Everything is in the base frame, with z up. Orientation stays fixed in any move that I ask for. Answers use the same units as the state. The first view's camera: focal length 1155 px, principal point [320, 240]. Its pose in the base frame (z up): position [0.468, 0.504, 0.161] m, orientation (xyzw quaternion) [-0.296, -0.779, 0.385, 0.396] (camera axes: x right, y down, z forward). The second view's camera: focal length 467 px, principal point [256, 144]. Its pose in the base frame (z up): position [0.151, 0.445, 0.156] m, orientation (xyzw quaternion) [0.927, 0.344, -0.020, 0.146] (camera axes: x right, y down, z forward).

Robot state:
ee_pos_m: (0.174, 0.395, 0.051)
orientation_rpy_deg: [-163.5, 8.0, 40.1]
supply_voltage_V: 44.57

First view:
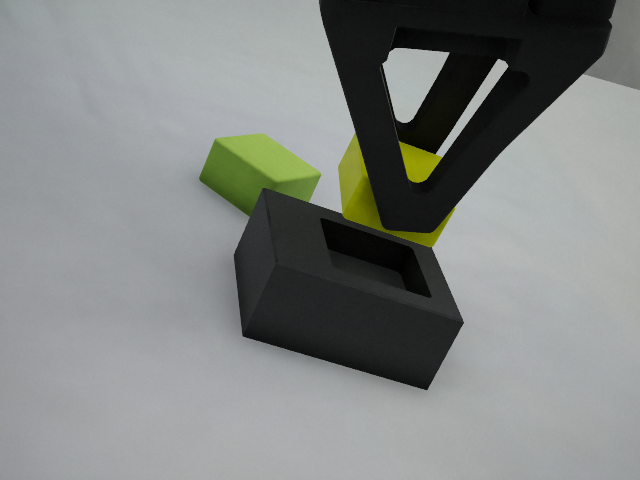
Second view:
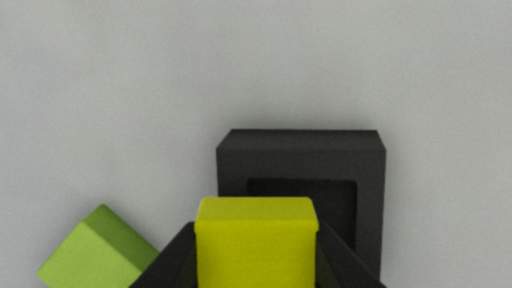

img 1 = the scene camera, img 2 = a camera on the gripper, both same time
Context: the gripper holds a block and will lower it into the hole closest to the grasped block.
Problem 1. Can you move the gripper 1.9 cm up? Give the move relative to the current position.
(0.000, 0.000, 0.019)

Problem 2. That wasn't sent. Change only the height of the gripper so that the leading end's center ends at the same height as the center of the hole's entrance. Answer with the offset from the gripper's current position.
(0.000, 0.000, -0.011)

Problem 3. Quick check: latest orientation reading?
[-163.5, 8.0, 40.1]
